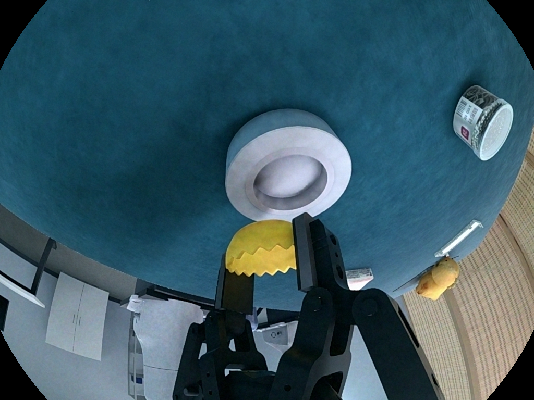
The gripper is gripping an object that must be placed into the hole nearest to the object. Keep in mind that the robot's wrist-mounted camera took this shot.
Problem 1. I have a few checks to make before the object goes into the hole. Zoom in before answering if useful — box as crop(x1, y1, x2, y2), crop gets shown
crop(160, 110, 360, 310)
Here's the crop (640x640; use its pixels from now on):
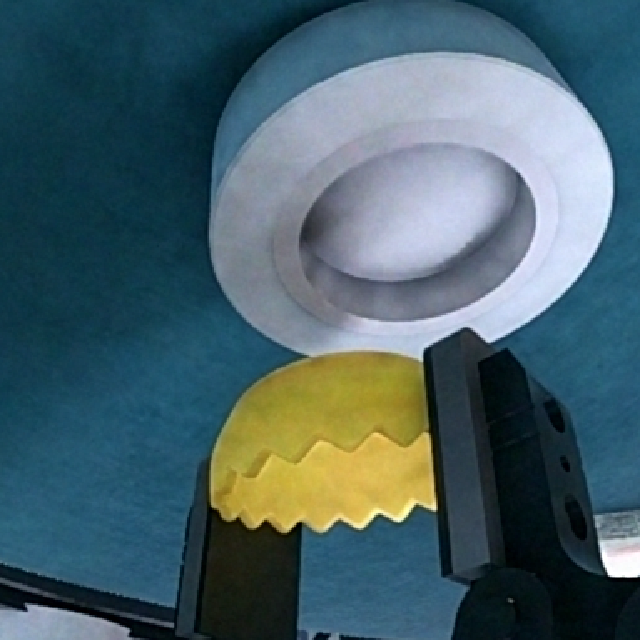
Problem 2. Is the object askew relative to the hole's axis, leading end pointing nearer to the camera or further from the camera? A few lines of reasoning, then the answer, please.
If it were straight, the object would be seen about 56° from end-on
It's seen about 64° from end-on
Its back end leans 64 - 56 = 8° further from the camera, so its leading end points nearer to the camera
Answer: Nearer
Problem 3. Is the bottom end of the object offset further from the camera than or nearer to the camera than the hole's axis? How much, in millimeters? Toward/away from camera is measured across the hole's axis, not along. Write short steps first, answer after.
Leading end at (339, 387), hole at (420, 242)
Gap along the axis ≈ 23.5 mm
Pushed straight in, it lands at (325, 291)
Its miss has a component of 27.6 px further from the camera
Scale that way ≈ 3.55 px/mm
Offset = 27.6 / 3.55 = 7.8 mm
Answer: Further, 7.8 mm
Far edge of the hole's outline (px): (430, 318)
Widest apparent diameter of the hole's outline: 242 px
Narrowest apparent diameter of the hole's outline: 173 px
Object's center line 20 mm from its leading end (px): (355, 494)
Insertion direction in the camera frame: [-0.12, -0.72, 0.68]
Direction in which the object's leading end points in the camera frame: [-0.14, -0.81, 0.56]
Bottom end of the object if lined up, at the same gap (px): (448, 337)
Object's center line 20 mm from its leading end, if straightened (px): (353, 488)
